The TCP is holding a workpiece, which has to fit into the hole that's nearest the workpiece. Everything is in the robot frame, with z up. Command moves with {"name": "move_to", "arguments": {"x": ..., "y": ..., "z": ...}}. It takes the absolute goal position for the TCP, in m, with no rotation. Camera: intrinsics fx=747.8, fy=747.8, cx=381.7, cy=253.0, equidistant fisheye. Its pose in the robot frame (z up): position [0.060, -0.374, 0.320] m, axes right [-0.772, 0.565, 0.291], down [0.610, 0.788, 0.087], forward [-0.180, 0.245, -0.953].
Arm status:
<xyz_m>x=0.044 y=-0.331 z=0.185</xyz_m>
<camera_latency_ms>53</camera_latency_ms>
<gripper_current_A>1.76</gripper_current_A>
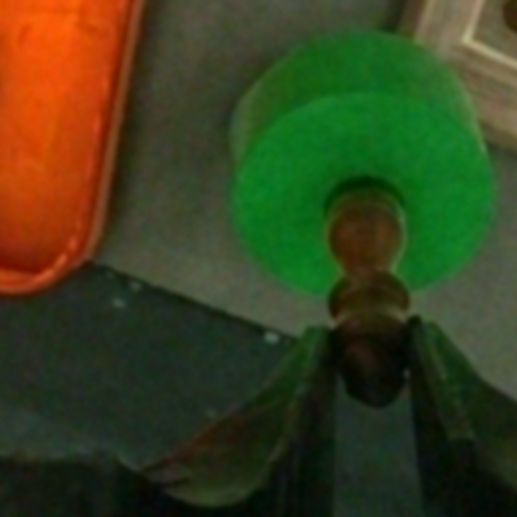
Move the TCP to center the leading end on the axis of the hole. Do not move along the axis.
{"name": "move_to", "arguments": {"x": 0.047, "y": -0.324, "z": 0.180}}
